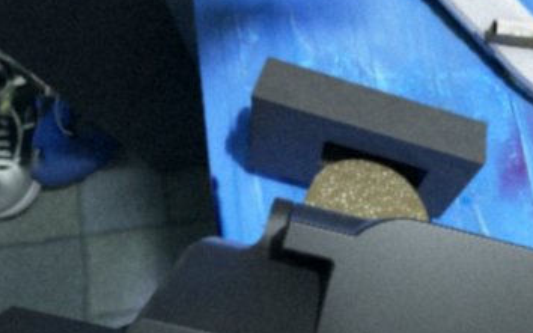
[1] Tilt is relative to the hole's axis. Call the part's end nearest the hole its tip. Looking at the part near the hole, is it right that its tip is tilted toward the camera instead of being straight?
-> No

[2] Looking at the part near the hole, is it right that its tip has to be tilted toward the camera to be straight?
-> Yes
